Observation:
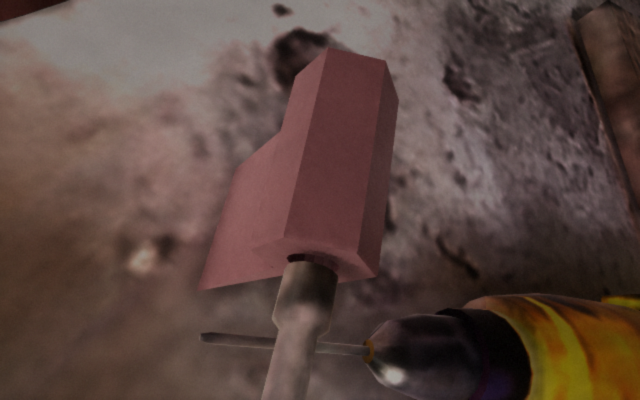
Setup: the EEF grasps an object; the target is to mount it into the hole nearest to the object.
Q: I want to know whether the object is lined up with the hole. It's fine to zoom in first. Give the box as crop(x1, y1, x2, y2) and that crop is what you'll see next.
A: crop(250, 200, 450, 400)
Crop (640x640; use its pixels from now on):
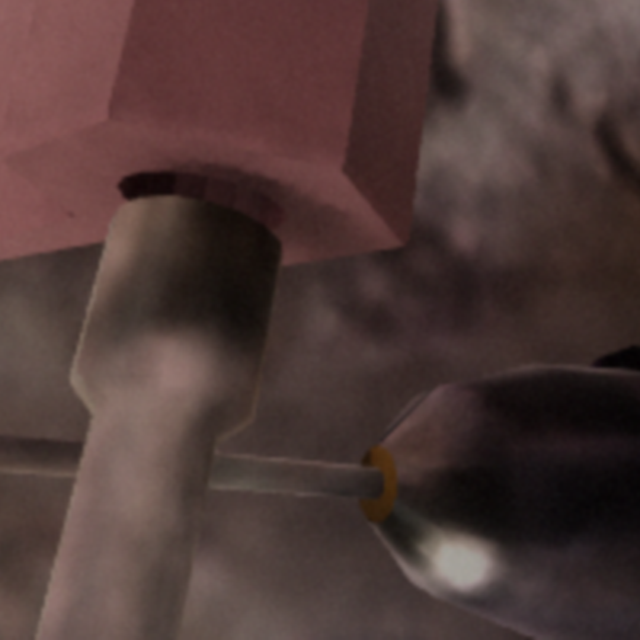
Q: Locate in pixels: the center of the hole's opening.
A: (202, 202)
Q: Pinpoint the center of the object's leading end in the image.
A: (197, 238)
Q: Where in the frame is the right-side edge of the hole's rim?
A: (287, 219)
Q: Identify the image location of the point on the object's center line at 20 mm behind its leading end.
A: (129, 541)
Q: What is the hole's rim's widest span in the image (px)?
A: 174 px
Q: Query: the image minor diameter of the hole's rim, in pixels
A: 52 px
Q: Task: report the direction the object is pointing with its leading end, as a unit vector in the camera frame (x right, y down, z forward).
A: [0.19, -0.80, 0.57]
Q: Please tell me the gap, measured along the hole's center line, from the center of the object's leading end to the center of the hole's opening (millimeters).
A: 4.0 mm
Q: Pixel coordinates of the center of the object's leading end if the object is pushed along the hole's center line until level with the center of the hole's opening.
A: (208, 183)
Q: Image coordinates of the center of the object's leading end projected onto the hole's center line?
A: (191, 255)
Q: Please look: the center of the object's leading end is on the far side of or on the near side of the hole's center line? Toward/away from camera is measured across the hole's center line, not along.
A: near side
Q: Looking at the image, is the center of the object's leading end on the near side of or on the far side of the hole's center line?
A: near side
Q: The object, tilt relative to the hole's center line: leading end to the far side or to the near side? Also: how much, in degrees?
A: far side, 9 degrees
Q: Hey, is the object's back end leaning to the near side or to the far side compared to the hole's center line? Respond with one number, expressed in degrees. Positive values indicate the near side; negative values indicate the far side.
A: +9
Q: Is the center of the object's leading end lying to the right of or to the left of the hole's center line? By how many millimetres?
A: right, 0.2 mm
